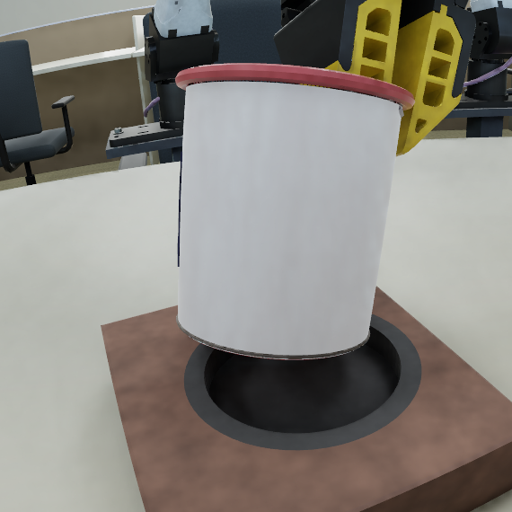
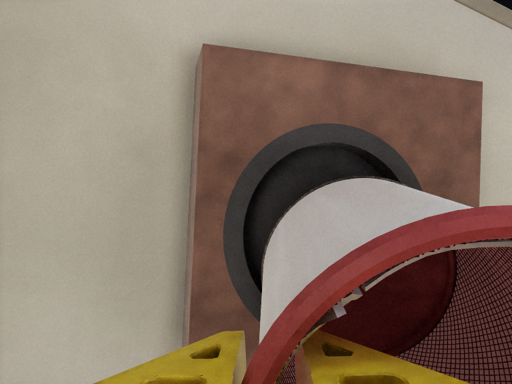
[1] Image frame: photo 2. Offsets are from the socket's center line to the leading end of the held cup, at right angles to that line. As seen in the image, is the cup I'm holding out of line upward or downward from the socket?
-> downward

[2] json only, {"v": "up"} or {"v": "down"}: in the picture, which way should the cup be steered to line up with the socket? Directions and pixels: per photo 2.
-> {"v": "up"}

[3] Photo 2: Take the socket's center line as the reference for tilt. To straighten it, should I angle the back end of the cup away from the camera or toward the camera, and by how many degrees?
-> Away from the camera, 11 degrees

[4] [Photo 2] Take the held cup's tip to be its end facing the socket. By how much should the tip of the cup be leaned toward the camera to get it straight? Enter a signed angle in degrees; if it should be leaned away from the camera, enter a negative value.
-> 11°

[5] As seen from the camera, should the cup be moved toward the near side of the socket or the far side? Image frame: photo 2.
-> near

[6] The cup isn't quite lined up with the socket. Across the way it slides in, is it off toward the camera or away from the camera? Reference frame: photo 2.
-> away

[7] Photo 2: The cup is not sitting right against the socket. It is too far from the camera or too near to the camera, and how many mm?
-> Too far from the camera, by 9.3 mm.

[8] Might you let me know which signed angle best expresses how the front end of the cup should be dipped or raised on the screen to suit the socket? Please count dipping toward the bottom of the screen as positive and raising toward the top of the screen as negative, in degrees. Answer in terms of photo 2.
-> +14°
